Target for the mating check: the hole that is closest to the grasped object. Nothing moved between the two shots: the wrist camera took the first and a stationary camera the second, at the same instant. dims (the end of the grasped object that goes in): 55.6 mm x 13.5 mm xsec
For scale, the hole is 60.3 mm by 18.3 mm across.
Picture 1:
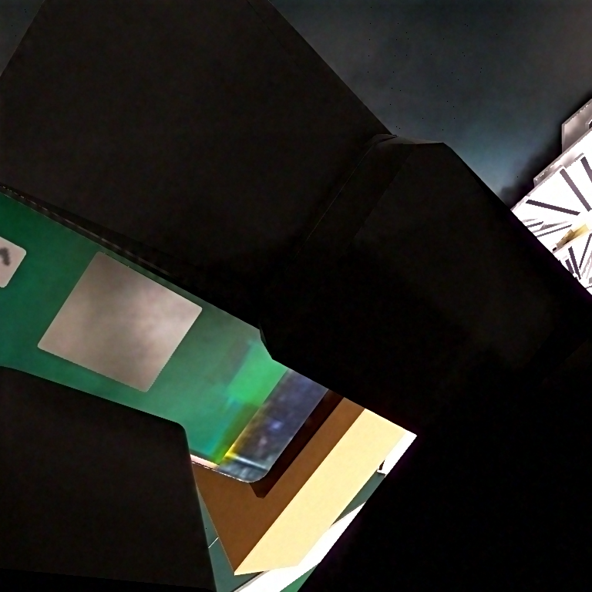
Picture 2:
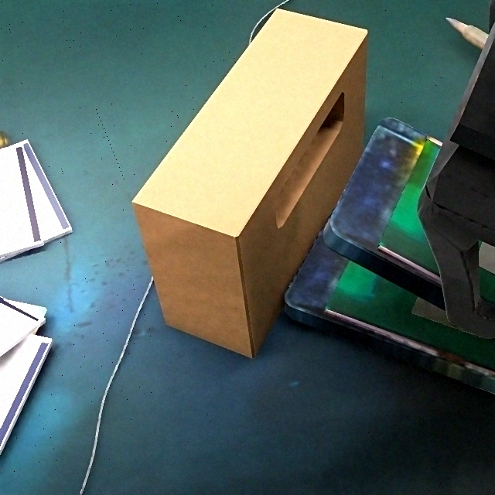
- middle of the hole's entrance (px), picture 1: (296, 423)
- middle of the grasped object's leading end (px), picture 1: (304, 407)
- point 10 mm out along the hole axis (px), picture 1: (280, 418)
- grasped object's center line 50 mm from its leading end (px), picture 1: (162, 335)
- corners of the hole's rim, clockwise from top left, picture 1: (331, 347), (361, 375), (260, 503), (239, 464)
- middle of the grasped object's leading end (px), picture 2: (351, 176)
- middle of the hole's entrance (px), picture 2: (311, 159)
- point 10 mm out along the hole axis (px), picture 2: (337, 166)
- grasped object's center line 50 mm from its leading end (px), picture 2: (484, 246)
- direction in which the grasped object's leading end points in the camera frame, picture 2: [-0.88, -0.47, 0.04]
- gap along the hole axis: 21 mm
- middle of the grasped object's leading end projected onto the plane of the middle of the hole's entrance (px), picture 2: (295, 159)
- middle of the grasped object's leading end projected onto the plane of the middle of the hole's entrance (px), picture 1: (338, 419)
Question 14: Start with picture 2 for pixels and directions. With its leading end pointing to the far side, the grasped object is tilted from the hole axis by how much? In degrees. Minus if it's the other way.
-15.9
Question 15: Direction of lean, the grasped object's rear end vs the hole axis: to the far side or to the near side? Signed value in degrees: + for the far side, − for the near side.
15.9
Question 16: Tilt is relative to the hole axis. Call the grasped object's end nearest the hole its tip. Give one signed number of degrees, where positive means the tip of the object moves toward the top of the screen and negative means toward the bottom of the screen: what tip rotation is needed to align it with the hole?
-11.1
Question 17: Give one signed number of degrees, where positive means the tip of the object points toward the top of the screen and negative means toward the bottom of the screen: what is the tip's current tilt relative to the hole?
11.1
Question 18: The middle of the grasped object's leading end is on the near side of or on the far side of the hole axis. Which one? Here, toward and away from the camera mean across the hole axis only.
near side
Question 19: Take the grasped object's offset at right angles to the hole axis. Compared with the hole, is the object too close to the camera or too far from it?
Too close
